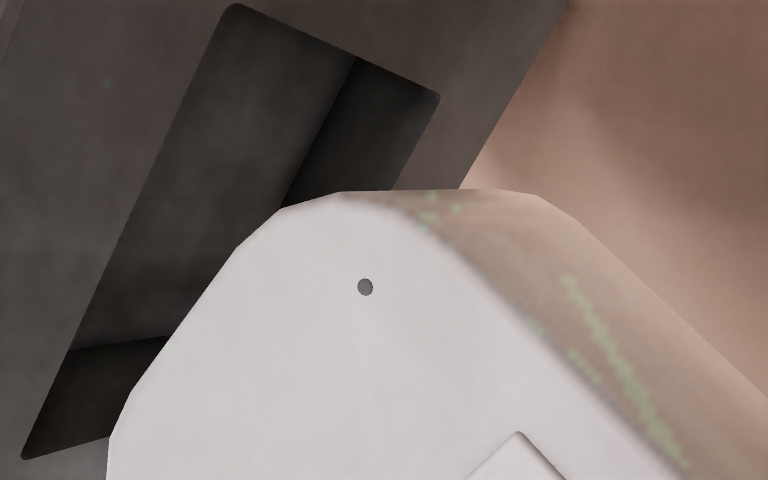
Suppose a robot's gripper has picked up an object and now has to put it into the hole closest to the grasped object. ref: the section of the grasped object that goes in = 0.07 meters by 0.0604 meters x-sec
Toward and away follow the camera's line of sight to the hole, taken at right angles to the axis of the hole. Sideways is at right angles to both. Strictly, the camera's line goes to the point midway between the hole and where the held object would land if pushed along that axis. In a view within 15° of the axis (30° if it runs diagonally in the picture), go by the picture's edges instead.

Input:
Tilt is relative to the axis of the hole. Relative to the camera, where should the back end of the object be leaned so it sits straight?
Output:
Toward the camera
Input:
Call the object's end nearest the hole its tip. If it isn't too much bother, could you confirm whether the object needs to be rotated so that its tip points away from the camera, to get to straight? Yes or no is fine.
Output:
Yes
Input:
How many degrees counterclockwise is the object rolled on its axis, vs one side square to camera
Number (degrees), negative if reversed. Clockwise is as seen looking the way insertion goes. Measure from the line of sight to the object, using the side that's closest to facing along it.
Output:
30.2
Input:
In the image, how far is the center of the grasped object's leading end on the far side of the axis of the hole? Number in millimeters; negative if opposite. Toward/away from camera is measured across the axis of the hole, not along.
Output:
2.7
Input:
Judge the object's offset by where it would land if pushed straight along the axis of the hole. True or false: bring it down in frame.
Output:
False
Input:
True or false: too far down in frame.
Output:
True
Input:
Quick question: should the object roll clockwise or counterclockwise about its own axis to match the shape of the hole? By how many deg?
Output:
2.5 degrees clockwise
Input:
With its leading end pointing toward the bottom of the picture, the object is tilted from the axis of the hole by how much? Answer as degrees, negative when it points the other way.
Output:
-8.4
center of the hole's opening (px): (262, 251)
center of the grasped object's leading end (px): (301, 292)
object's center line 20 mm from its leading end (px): (380, 382)
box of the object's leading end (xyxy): [99, 194, 449, 426]
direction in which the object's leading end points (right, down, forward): [-0.66, -0.69, 0.28]
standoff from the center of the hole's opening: 9.3 mm
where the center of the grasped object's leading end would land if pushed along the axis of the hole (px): (264, 261)
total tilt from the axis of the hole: 11.9 degrees
